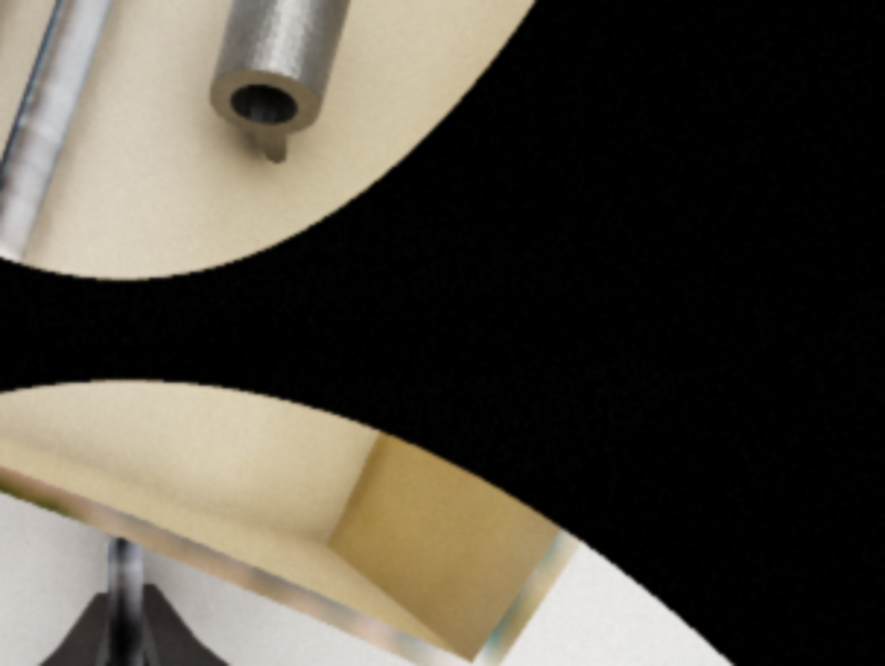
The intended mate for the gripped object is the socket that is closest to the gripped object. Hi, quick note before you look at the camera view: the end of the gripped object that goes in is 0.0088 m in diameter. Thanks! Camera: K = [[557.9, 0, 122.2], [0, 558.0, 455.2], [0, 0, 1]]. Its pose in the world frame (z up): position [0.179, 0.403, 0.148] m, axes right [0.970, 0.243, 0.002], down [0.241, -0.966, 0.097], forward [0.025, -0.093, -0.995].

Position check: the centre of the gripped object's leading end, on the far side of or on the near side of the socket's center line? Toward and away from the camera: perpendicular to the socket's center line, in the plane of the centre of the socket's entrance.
far side

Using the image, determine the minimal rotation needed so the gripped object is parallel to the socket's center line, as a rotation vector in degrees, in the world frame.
[5, 0, -15]

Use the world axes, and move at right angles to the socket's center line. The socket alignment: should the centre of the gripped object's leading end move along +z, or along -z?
+z

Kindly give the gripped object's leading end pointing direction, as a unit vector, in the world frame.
[-0.26, 0.96, -0.08]

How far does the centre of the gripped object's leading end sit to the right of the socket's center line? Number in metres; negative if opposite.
-0.0060

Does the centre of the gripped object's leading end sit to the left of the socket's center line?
yes

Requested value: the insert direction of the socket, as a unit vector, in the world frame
[0.00, 1.00, 0.00]
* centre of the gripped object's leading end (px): x=123, y=536
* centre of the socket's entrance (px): x=263, y=105
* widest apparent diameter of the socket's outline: 69 px
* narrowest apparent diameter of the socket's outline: 39 px
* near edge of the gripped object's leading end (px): x=122, y=539
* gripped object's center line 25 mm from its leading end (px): x=125, y=642
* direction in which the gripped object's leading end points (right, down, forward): [-0.02, -1.00, -0.02]
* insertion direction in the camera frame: [0.24, -0.97, -0.09]
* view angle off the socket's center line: 62°
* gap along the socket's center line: 0.0959 m
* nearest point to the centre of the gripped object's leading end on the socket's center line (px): x=147, y=550
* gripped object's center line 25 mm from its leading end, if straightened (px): x=98, y=636
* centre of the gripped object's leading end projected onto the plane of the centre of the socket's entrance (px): x=230, y=116
